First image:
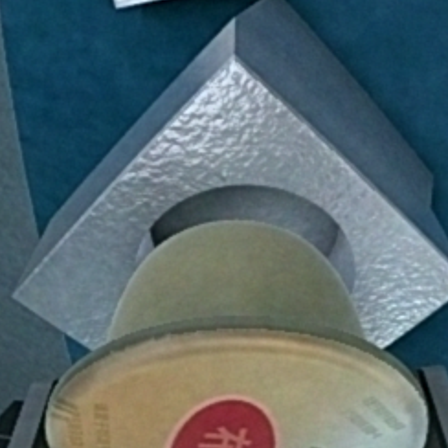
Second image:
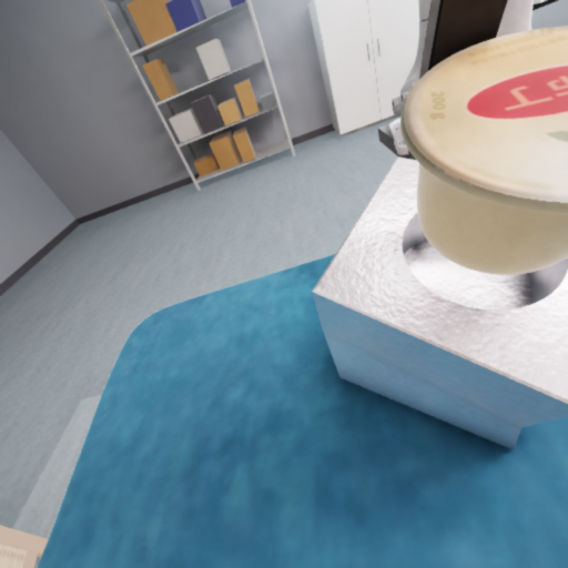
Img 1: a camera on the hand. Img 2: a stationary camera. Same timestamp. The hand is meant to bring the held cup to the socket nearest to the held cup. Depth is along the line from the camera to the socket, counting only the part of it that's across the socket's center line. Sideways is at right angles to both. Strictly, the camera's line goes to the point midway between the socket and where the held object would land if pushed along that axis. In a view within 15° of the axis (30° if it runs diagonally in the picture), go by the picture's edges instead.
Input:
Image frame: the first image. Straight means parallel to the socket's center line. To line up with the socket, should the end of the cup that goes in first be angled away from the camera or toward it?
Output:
away

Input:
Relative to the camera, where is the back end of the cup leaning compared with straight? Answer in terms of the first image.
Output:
Away from the camera

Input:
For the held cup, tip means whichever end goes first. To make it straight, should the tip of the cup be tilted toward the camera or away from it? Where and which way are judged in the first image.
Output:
The tip should be tilted 2° away from the camera.

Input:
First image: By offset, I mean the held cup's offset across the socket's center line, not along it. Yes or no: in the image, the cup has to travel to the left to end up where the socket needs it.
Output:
No

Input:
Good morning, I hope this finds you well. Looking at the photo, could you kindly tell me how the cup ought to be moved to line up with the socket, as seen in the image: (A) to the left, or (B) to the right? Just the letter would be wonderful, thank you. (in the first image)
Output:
B

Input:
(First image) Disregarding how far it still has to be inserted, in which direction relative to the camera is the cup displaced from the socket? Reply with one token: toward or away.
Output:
toward
